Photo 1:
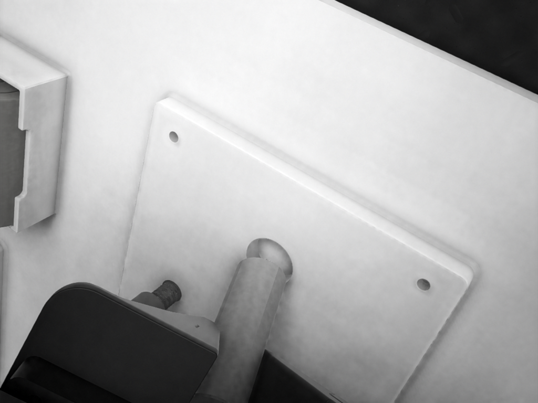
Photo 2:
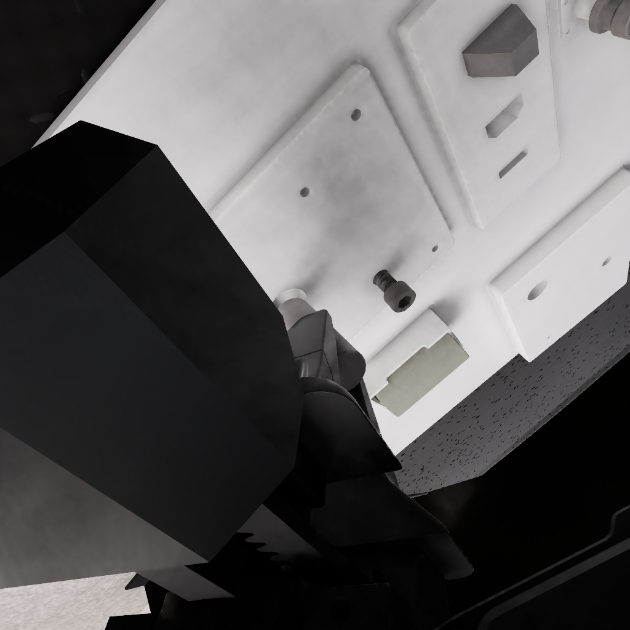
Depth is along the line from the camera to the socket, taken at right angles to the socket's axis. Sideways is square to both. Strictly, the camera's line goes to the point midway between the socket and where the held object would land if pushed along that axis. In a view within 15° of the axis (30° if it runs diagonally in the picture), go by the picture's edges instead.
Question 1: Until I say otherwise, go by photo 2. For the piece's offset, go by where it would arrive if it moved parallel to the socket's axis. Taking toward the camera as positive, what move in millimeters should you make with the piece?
-1 mm
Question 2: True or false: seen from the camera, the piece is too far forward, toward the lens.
True
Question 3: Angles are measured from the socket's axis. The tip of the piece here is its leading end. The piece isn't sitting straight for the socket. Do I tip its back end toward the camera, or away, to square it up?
Away
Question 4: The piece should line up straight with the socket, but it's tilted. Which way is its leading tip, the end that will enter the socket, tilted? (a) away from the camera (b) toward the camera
a
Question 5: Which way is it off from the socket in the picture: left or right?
Left
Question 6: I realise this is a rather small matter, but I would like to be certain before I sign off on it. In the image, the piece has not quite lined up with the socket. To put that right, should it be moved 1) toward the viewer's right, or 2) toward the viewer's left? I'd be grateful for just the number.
1
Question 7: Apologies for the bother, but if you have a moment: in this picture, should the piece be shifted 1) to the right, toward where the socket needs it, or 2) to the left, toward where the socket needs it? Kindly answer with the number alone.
1
